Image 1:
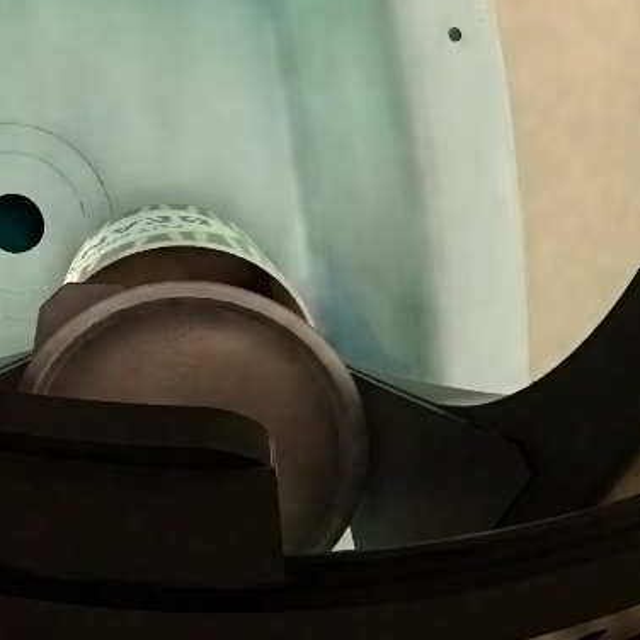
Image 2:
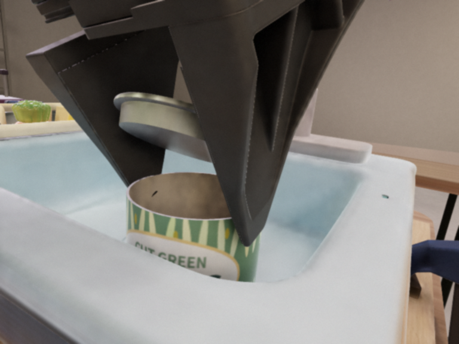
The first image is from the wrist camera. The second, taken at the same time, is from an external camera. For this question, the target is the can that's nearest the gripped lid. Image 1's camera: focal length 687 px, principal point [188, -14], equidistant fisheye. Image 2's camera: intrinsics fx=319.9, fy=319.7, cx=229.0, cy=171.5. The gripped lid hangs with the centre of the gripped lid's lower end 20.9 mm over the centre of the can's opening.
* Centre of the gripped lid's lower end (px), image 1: [186, 448]
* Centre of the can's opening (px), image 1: [181, 374]
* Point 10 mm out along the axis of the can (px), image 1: [184, 392]
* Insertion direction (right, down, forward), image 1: [-0.07, 0.17, 0.98]
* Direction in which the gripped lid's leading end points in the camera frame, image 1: [0.00, 0.56, 0.83]
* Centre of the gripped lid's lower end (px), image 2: [187, 147]
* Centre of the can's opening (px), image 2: [197, 191]
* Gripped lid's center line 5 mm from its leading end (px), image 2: [191, 136]
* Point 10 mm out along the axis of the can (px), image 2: [199, 170]
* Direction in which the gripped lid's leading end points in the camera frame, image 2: [-0.28, 0.95, -0.11]
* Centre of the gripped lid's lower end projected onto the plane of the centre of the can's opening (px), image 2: [185, 195]
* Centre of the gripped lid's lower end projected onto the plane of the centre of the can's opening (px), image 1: [179, 404]
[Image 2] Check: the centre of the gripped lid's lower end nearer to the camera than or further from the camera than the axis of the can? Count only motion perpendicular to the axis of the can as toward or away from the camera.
Nearer
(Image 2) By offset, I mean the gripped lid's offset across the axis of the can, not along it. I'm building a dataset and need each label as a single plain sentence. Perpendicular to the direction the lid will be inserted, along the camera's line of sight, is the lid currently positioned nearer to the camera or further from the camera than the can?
It is positioned nearer to the camera.
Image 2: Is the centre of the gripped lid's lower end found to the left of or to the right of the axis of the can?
Left
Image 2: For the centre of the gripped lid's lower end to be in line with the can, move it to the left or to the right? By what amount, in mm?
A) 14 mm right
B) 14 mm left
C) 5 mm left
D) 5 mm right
D
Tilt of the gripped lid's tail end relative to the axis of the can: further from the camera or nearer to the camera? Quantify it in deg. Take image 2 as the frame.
21 degrees further
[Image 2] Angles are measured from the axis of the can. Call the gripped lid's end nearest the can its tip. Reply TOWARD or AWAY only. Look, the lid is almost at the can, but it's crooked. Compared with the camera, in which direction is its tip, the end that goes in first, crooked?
TOWARD
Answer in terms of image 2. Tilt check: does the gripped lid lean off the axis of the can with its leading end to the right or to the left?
Left
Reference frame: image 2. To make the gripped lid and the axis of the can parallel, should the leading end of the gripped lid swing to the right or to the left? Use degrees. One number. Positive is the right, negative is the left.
13
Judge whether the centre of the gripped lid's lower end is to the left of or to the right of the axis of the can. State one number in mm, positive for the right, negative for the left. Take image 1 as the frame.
-1
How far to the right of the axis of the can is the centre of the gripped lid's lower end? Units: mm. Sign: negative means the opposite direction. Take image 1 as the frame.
-1
